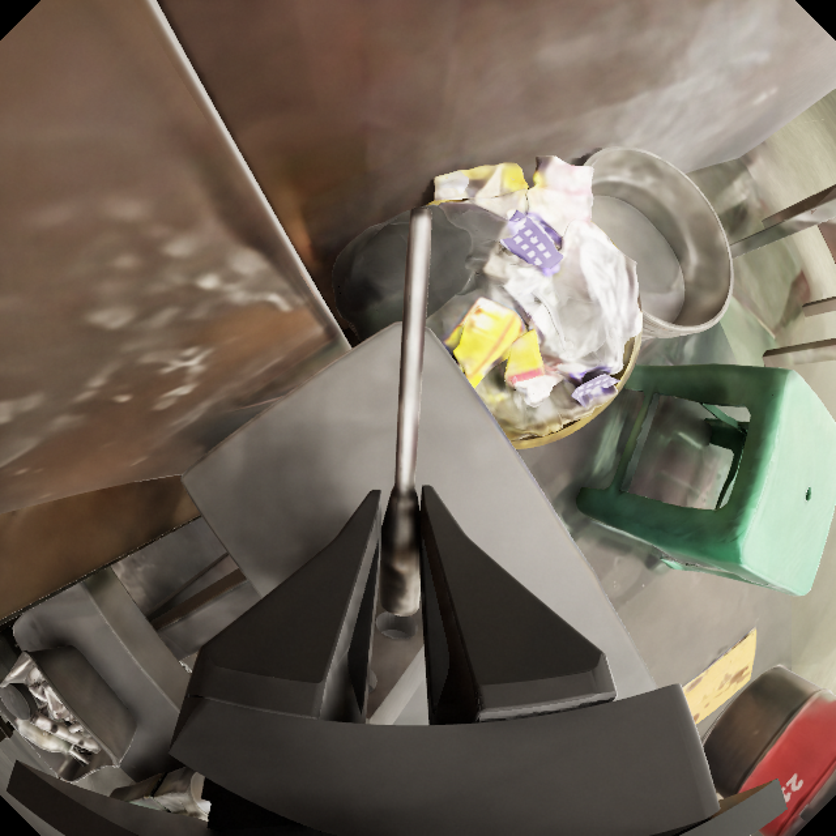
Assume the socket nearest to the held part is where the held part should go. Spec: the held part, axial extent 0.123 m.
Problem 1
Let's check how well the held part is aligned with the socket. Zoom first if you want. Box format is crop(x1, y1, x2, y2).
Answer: crop(270, 440, 490, 660)
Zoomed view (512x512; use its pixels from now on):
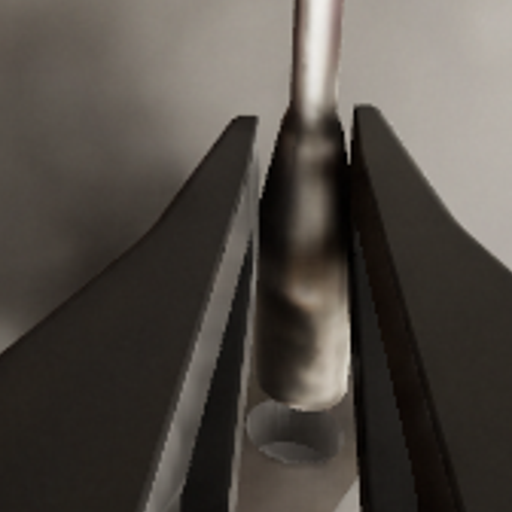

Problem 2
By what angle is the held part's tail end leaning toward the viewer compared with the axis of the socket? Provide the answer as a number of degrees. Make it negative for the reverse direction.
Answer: 3

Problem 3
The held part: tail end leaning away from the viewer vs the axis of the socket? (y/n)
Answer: no

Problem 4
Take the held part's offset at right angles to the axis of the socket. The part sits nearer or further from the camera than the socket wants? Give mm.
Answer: Further, 4.9 mm.
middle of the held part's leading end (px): (299, 379)
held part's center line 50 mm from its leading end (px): (315, 105)
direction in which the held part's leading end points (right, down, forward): [-0.07, 0.93, 0.36]
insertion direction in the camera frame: [-0.06, 0.95, 0.31]
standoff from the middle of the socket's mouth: 6.6 mm
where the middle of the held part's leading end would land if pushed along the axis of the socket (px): (297, 408)
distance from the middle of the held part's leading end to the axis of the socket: 4.9 mm
